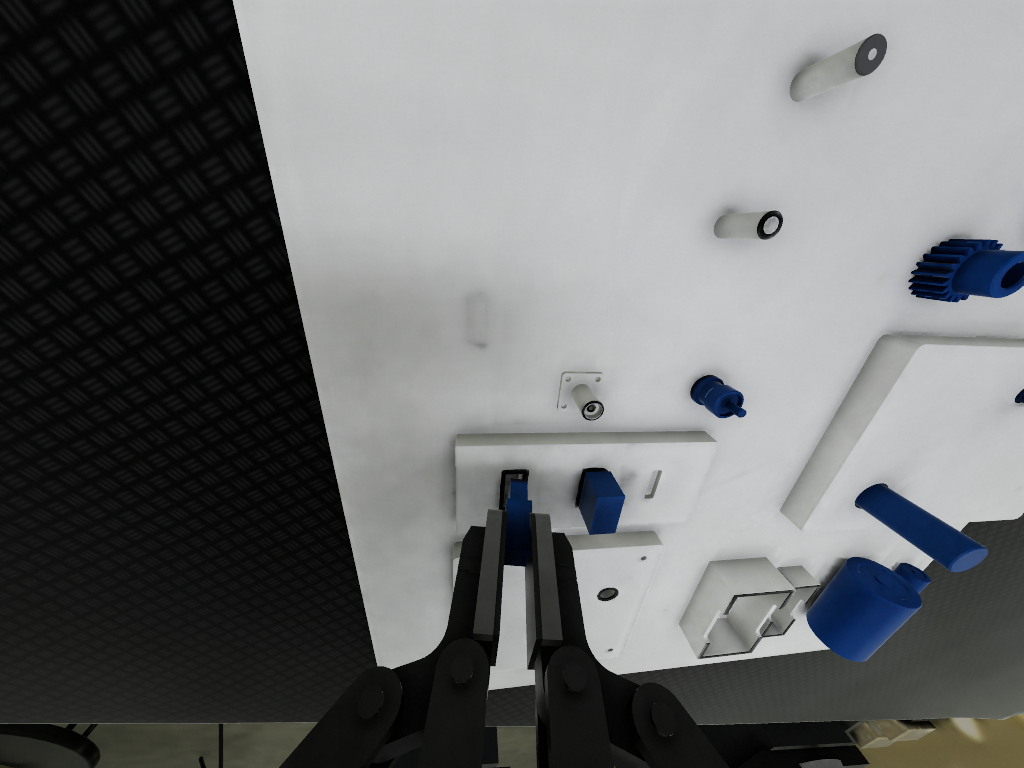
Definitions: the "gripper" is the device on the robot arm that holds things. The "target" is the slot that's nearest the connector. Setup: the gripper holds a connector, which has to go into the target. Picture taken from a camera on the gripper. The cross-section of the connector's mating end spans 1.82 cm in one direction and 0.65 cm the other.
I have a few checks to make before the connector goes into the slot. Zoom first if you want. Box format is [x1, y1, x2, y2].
[430, 390, 620, 580]
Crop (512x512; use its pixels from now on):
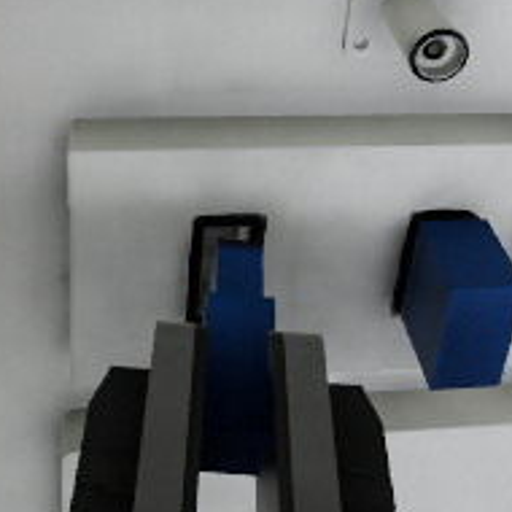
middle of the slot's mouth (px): (223, 273)
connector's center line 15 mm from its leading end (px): (231, 373)
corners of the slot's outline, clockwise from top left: (203, 227), (250, 226), (241, 316), (196, 318)
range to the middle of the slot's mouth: 14.7 cm
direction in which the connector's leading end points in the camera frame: [0.02, -0.55, 0.84]
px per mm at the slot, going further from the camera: 4.6
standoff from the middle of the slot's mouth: 9.0 mm
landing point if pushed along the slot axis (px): (225, 238)
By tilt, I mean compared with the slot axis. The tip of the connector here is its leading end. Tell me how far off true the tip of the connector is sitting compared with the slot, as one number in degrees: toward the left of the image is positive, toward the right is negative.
-9°
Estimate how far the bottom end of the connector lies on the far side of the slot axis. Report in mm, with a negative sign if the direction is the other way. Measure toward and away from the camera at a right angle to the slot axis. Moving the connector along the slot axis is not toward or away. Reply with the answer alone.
-7.2
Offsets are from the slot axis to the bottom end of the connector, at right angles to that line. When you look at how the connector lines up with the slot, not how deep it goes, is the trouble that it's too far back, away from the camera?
No
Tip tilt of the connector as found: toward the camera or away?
As found, the tip is tilted 7° toward the camera.
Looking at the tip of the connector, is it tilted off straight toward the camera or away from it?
Toward
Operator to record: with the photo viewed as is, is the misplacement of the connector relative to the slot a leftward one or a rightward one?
Rightward
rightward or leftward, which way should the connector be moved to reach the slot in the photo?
leftward
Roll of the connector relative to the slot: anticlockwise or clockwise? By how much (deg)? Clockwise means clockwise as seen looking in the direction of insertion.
2° clockwise
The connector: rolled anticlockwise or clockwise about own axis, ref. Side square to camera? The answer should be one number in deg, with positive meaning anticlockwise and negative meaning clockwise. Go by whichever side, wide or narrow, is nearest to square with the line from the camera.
-6
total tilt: 11°
